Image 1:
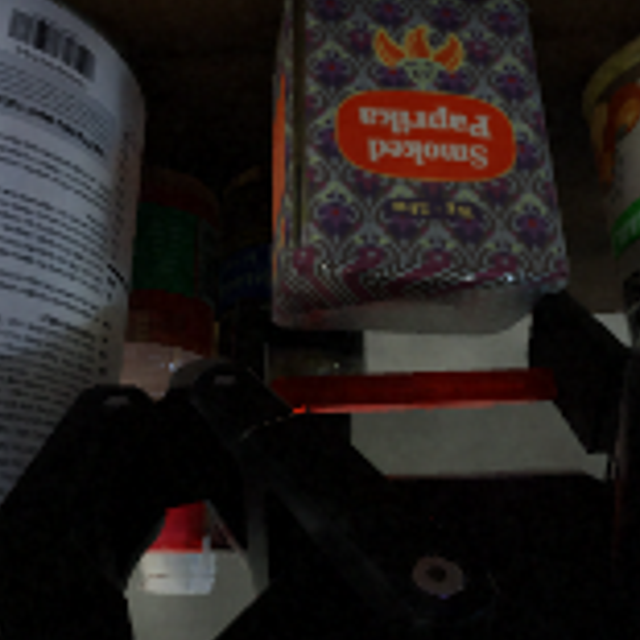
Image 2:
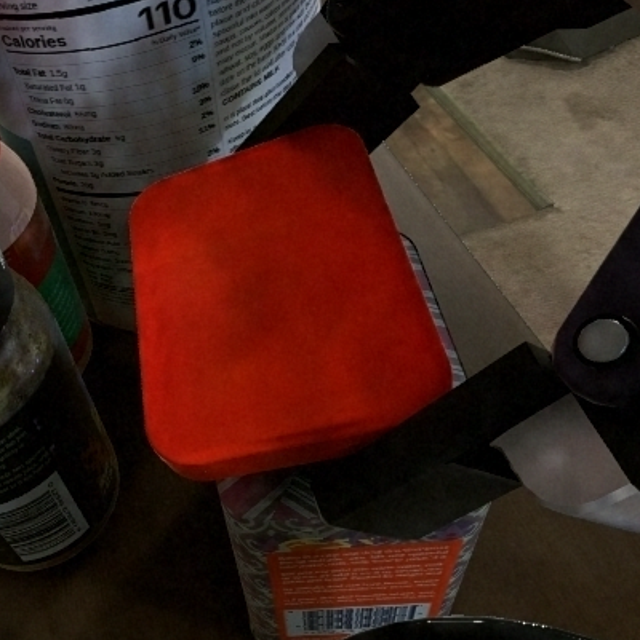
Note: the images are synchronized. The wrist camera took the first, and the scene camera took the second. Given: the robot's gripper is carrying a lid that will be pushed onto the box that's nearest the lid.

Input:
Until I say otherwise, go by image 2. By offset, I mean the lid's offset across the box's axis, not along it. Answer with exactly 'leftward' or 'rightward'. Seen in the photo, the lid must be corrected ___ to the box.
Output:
rightward

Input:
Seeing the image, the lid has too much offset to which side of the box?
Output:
The left

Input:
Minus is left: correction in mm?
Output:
8.9 mm

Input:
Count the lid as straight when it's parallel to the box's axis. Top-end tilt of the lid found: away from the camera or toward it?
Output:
The top end is tilted 5° toward the camera.

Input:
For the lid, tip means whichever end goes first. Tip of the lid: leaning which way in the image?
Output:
Right
